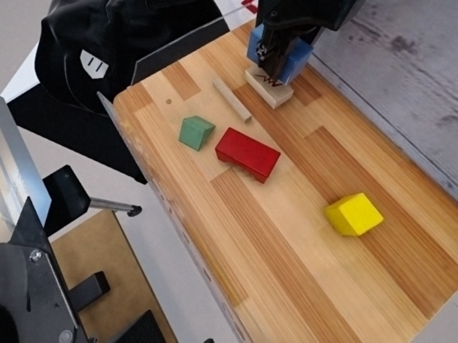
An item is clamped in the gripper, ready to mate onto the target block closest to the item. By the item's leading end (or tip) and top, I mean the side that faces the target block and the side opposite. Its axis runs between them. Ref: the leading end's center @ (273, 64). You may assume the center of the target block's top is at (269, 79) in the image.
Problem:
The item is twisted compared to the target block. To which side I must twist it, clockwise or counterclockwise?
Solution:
Clockwise
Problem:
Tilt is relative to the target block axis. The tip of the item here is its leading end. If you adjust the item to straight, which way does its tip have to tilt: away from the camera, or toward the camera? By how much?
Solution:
Away from the camera, 5 degrees
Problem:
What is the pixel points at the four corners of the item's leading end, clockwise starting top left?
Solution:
(245, 57), (262, 44), (302, 72), (285, 86)
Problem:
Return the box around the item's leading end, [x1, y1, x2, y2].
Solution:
[245, 44, 302, 86]
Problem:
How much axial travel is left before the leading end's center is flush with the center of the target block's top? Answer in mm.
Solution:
18.6 mm
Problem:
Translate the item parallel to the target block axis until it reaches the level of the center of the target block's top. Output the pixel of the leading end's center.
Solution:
(270, 77)
